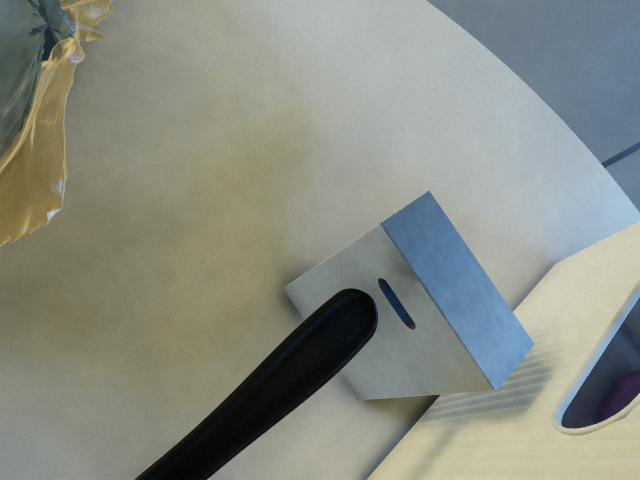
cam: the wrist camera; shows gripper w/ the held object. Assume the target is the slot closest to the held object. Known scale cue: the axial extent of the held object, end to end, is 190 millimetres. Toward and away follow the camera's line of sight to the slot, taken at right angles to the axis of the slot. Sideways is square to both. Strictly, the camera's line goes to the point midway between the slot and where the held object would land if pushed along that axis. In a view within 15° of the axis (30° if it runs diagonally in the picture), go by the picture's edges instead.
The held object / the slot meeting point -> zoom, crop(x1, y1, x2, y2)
crop(170, 190, 460, 480)
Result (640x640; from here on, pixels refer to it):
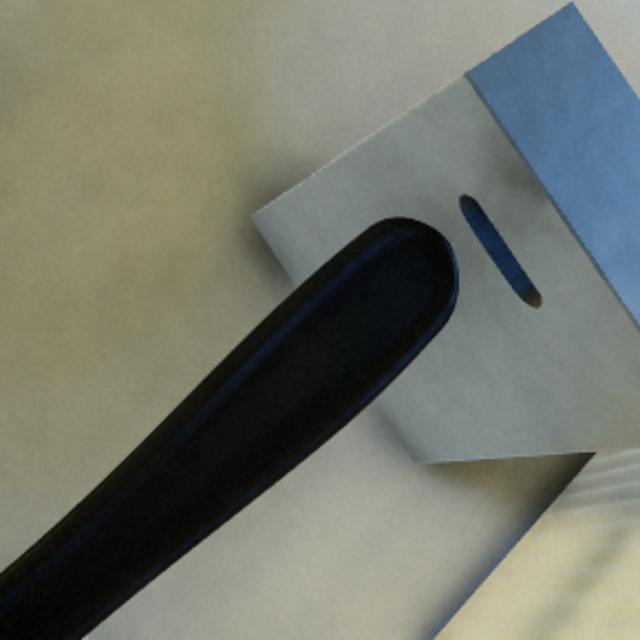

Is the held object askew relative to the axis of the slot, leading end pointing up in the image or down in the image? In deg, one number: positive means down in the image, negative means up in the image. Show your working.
Leading end at (443, 241)
50 mm back along its center line: (210, 455)
If it were straight, that would be at (198, 436)
The difference has a component of 22.5 px down in the image
At about 7.56 px/mm, that's 22.5 / 7.56 = 3.0 mm
Its tail end leans asin(3.0 / 50) = 3° that way, so its leading end points up in the image
So: -3

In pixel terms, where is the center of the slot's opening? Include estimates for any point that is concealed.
(498, 251)

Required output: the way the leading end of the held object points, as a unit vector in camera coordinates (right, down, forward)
[0.68, -0.51, 0.52]

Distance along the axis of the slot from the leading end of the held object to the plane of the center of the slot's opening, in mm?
7.1 mm

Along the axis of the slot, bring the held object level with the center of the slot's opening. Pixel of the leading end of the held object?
(472, 218)
